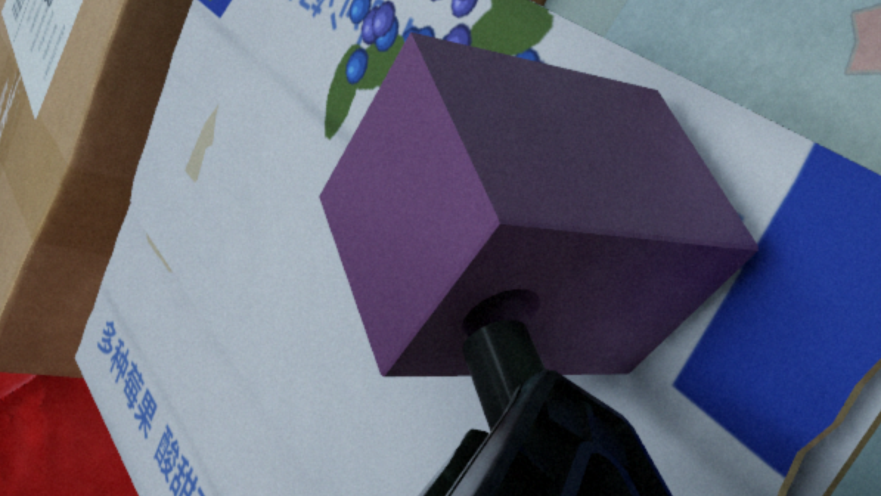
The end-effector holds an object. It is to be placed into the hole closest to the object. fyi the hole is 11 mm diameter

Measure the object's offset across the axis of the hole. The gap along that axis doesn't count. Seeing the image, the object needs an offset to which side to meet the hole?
The right

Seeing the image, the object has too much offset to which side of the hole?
The left

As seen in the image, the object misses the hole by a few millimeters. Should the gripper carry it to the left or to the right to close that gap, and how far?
To the right, 2.1 mm

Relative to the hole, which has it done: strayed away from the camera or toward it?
toward

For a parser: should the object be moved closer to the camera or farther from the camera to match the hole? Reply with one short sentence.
It should be moved farther from the camera.
